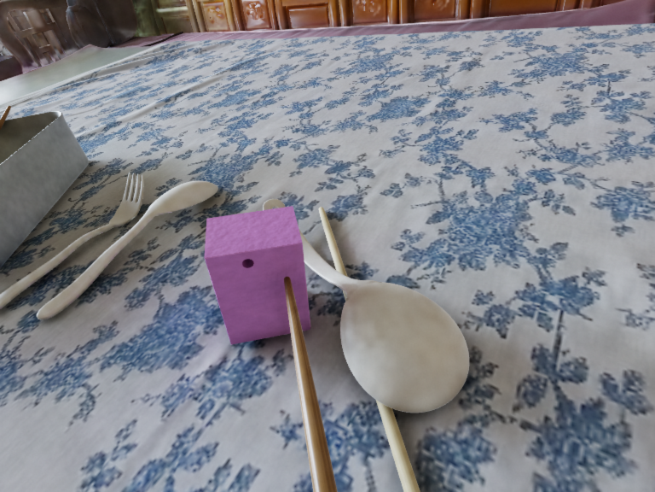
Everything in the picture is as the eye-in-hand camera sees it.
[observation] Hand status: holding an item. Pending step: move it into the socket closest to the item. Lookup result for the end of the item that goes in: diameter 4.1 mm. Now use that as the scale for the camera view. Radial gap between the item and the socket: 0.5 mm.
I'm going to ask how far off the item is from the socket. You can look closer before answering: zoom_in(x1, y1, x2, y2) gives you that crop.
zoom_in(210, 200, 350, 340)
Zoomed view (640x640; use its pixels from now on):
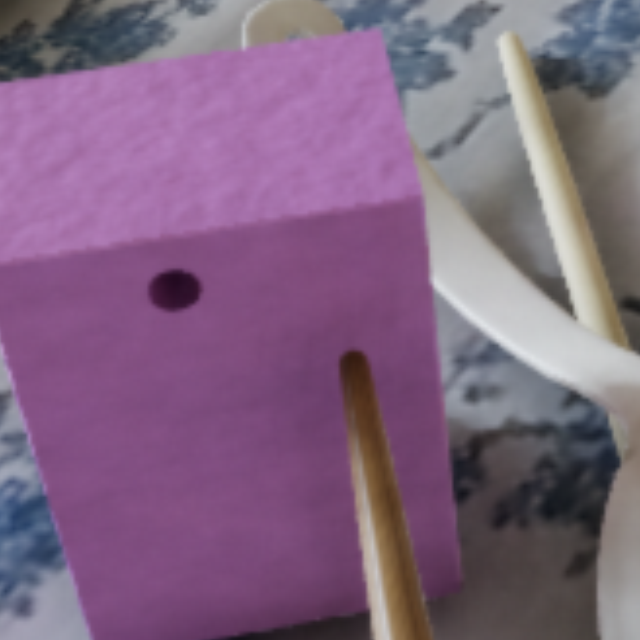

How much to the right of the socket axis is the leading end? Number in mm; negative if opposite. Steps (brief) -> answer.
Leading end at [352, 358], socket at [174, 290]
Gap along the axis ≈ 3.1 mm
Pushed straight in, it lands at [349, 338]
Its miss has a component of 166.5 px to the right
Scale that way ≈ 10.19 px/mm
Offset = 166.5 / 10.19 = 16.3 mm
So: 16.3

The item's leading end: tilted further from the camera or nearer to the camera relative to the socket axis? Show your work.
If it were straight, the item would be seen about 42° from end-on
It's seen about 35° from end-on
Its rear end leans 42 - 35 = 7° nearer to the camera, so its leading end points further from the camera
So: Further

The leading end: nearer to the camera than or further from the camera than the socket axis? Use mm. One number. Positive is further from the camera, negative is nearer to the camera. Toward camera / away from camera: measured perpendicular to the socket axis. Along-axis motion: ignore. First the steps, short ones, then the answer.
Leading end at [352, 358], socket at [174, 290]
Gap along the axis ≈ 3.1 mm
Pushed straight in, it lands at [349, 338]
Its miss has a component of 71.2 px further from the camera
Scale that way ≈ 7.64 px/mm
Offset = 71.2 / 7.64 = 9.3 mm
So: 9.3

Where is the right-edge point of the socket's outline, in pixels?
[201, 287]

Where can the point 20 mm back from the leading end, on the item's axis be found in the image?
[375, 483]

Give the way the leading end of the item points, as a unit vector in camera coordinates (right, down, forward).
[-0.19, -0.50, 0.85]

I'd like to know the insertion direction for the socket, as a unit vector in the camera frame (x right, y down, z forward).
[-0.21, -0.60, 0.77]

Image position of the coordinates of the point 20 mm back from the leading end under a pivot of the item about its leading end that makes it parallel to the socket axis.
[380, 503]
